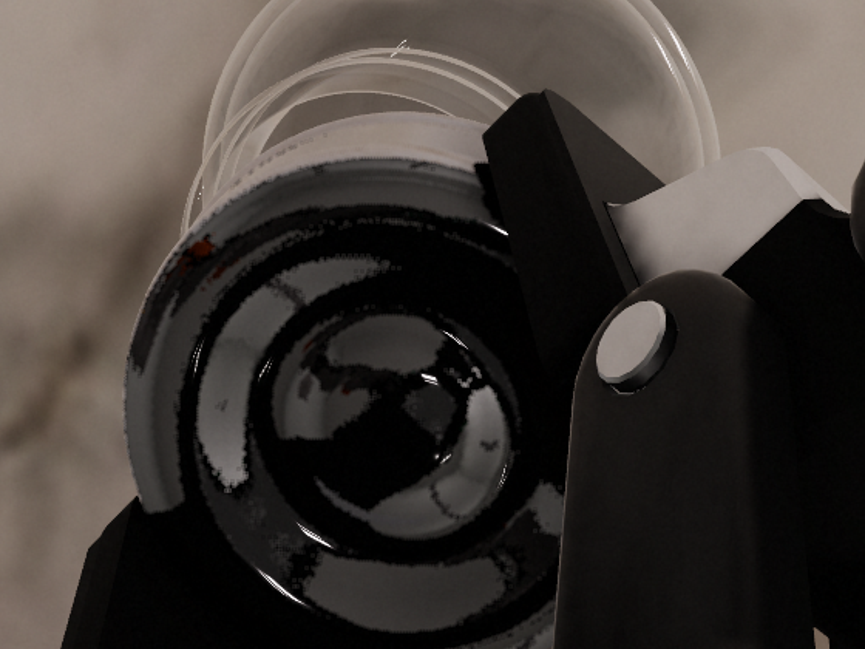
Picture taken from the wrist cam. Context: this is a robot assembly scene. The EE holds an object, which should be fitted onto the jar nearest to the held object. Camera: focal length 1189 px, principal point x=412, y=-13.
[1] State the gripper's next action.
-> Swing the object's rear end 6° left, pivoting on its leading end. Shift the object 9 mm left and 4 mm up in the image. Then guide it straight on.
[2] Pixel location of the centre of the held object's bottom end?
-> x=412, y=368
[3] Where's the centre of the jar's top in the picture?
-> x=368, y=279
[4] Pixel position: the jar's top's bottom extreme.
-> x=369, y=480
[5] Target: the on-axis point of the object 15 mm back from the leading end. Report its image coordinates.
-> x=388, y=441
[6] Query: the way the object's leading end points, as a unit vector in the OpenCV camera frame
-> [0.14, -0.11, 0.98]
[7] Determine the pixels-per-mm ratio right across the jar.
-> 8.5
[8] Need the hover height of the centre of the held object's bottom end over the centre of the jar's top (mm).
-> 14 mm
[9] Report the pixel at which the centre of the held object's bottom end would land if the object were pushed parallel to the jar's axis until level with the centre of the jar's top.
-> x=444, y=317
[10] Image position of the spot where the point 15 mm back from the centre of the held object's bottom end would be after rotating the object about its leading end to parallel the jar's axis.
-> x=370, y=438
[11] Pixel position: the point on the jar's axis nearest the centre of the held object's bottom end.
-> x=329, y=326
